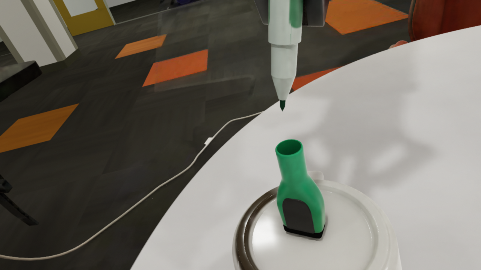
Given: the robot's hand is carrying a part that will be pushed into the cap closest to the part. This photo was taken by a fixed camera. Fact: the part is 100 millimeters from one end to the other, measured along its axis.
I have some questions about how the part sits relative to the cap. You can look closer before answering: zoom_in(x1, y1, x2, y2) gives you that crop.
zoom_in(150, 0, 330, 180)
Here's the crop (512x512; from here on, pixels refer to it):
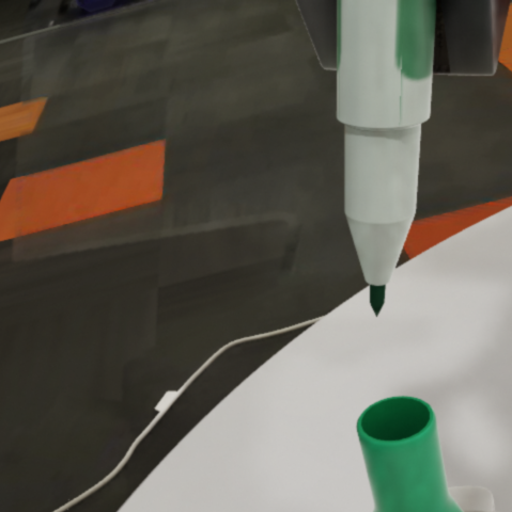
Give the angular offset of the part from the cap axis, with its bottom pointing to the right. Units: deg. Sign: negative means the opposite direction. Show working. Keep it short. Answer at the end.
Bottom at (376, 317)
30 mm back along its center line: (384, 69)
If it were straight, that would be at (329, 81)
The difference has a component of 56.8 px to the right
At about 9.42 px/mm, that's 56.8 / 9.42 = 6.0 mm
Its tail end leans asin(6.0 / 30) = 12° that way, so its bottom points to the left
=> -12
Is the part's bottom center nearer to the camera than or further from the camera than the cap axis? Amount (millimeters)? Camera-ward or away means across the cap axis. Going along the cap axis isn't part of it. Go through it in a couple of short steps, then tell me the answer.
Bottom at (376, 317), cap at (395, 418)
Gap along the axis ≈ 16.0 mm
Pushed straight in, it lands at (396, 416)
Its miss has a component of 1.9 px further from the camera
Scale that way ≈ 4.45 px/mm
Offset = 1.9 / 4.45 = 0.4 mm
=> 0.4 mm further
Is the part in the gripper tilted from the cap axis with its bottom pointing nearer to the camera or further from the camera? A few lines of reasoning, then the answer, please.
If it were straight, the part would be seen about 59° from end-on
It's seen about 63° from end-on
Its tail end leans 63 - 59 = 4° further from the camera, so its bottom points nearer to the camera
=> nearer
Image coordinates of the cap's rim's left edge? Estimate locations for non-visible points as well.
(361, 425)
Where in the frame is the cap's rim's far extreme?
(391, 398)
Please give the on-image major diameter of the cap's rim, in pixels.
69
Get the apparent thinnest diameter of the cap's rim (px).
41
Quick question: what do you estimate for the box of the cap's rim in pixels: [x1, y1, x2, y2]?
[361, 397, 429, 440]
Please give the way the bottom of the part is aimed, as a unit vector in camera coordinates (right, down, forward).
[0.04, 0.86, 0.51]
